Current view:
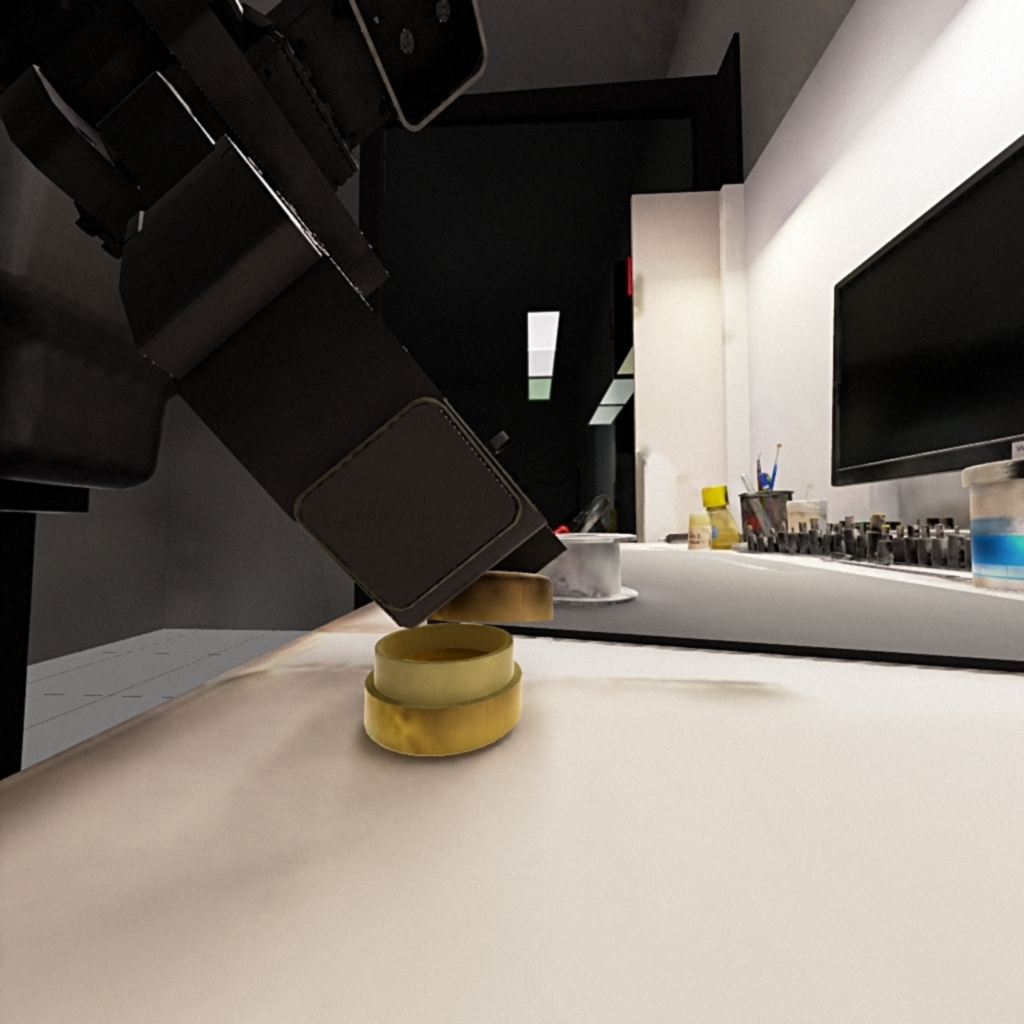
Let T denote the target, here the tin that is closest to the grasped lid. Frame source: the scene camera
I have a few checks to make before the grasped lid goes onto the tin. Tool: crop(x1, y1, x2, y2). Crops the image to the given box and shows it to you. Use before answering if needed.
crop(250, 440, 660, 850)
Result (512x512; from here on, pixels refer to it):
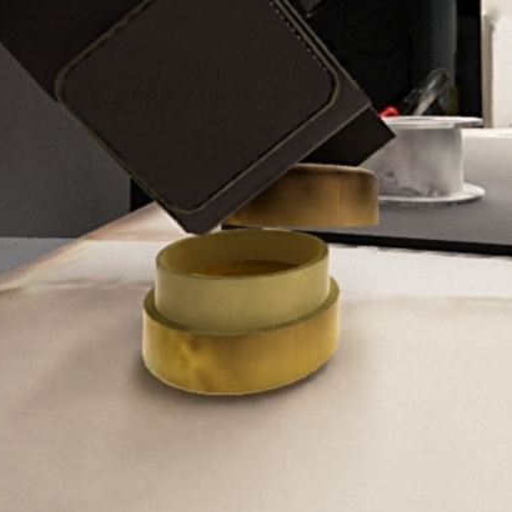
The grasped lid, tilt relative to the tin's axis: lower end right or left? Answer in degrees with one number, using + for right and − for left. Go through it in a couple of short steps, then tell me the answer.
Lower end at [282, 221]
10 mm back along its center line: [285, 156]
If it were straight, that would be at [282, 156]
The difference has a component of 3.0 px right
At about 6.28 px/mm, that's 3.0 / 6.28 = 0.5 mm
Its upper end leans asin(0.5 / 10) = 3° that way, so its lower end points left
=> -3
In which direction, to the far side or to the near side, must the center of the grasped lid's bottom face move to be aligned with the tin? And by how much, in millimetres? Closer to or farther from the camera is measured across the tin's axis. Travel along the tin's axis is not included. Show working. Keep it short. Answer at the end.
Lower end at [282, 221], tin at [245, 248]
Gap along the axis ≈ 4.7 mm
Pushed straight on, it lands at [282, 251]
Its miss has a component of 4.4 px to the near side
Scale that way ≈ 1.9 px/mm
Offset = 4.4 / 1.9 = 2.3 mm
=> Far side, 2.3 mm
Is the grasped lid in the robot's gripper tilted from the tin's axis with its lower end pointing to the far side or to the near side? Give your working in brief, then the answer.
If it were straight, the grasped lid would be seen about 77° from end-on
It's seen about 87° from end-on
Its upper end leans 87 - 77 = 10° to the far side, so its lower end points to the near side
=> Near side
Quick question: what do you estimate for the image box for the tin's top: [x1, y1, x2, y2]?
[156, 227, 328, 279]
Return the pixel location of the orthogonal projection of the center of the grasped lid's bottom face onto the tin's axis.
[245, 218]
